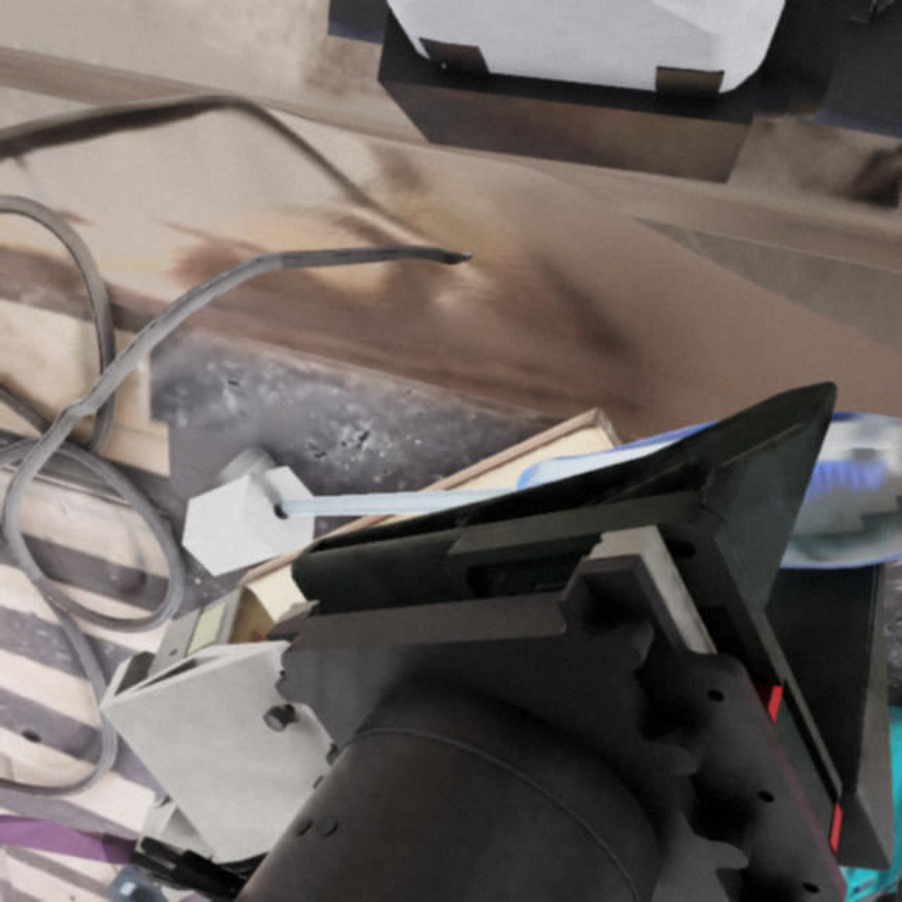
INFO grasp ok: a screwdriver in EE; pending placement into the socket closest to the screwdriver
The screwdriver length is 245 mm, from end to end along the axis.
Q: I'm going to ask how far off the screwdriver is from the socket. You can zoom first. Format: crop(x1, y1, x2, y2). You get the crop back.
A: crop(210, 410, 360, 560)
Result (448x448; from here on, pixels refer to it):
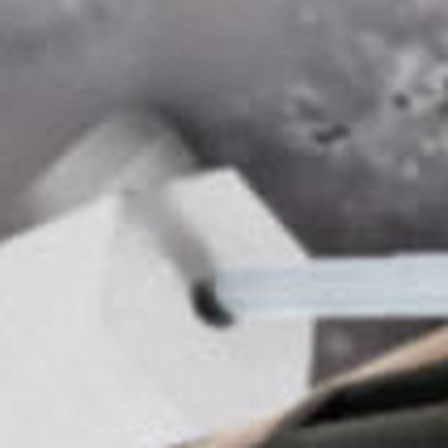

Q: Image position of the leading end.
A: [232, 291]

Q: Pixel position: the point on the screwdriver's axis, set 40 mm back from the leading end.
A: [399, 283]

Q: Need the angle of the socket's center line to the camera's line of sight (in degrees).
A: 40°

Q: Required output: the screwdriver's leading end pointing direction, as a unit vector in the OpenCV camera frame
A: [-0.68, 0.07, 0.73]

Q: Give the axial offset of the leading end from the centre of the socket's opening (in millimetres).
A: 3.4 mm

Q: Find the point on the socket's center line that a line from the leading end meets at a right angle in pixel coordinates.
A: [231, 293]

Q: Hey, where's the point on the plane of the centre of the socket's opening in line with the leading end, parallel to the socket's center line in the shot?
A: [216, 296]

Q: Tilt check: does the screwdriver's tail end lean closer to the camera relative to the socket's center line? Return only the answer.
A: Yes

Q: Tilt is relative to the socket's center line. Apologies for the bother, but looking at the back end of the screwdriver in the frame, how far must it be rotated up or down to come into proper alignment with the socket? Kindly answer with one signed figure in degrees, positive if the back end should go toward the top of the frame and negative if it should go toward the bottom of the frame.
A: +9°

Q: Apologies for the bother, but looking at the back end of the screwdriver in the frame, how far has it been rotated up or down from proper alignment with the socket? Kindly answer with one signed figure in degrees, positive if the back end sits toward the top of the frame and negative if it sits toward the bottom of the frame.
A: -9°

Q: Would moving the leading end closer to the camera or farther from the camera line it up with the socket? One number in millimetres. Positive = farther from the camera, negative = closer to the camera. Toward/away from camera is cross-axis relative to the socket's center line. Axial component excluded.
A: -0.2
